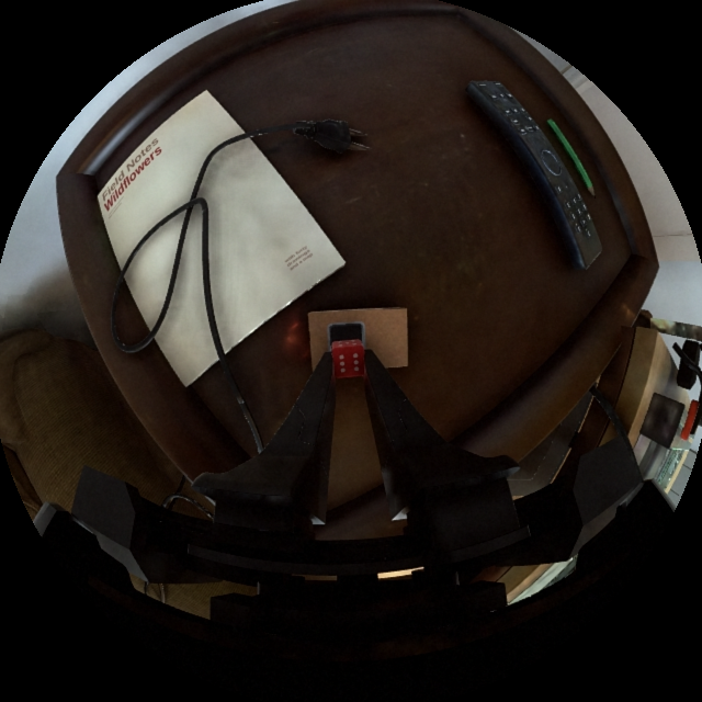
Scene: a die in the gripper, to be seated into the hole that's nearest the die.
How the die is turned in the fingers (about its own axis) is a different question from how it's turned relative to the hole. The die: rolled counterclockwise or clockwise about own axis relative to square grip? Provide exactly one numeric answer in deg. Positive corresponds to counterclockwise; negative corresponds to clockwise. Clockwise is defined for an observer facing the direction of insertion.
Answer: 2

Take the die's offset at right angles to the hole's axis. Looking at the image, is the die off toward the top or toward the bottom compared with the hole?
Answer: It's off toward the bottom of the image.

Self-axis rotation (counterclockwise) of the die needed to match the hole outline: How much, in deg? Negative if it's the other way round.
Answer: -2
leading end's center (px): (347, 353)
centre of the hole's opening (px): (346, 341)
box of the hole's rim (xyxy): [328, 323, 364, 358]
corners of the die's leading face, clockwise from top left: (331, 341), (360, 338), (362, 366), (334, 368)
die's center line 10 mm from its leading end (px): (348, 360)
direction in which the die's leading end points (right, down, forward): [-0.07, -0.27, 0.96]

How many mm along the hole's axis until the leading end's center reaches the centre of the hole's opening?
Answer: Can't tell exactly from nearly end-on: probably 0 to 11 mm. A side view would help.
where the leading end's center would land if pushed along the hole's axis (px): (347, 353)
